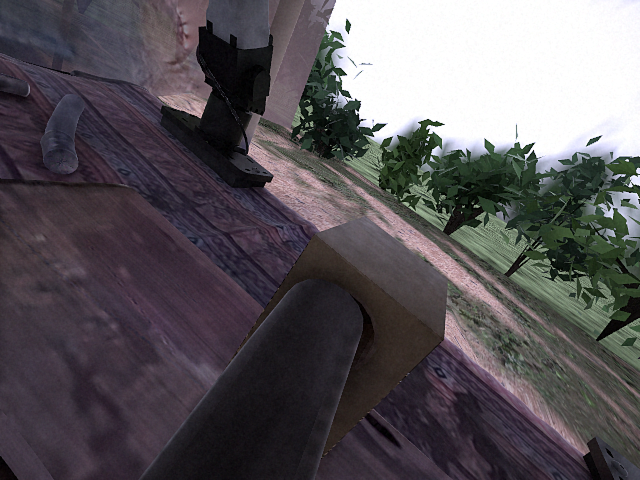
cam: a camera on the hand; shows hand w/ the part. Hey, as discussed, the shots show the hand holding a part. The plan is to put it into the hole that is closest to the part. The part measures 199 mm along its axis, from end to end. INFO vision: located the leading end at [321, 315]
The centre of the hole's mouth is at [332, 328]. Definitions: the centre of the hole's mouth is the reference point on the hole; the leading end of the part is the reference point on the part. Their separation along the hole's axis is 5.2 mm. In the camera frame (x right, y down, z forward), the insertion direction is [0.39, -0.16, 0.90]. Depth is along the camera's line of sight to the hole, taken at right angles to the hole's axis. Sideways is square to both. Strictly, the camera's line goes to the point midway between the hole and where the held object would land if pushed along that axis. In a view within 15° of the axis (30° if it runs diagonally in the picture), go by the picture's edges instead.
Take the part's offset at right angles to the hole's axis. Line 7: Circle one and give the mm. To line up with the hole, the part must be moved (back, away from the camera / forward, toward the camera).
Back, away from the camera, 3.8 mm
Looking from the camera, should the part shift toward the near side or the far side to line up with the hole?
Far side
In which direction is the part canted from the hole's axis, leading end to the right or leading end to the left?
left
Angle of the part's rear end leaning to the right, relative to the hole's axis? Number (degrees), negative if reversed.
11
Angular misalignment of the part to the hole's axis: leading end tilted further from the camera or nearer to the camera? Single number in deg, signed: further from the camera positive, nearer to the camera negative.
-7
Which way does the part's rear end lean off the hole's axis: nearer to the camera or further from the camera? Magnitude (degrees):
further, 7 deg
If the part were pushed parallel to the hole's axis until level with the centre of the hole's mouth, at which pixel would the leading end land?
[328, 309]
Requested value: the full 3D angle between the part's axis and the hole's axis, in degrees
13 deg
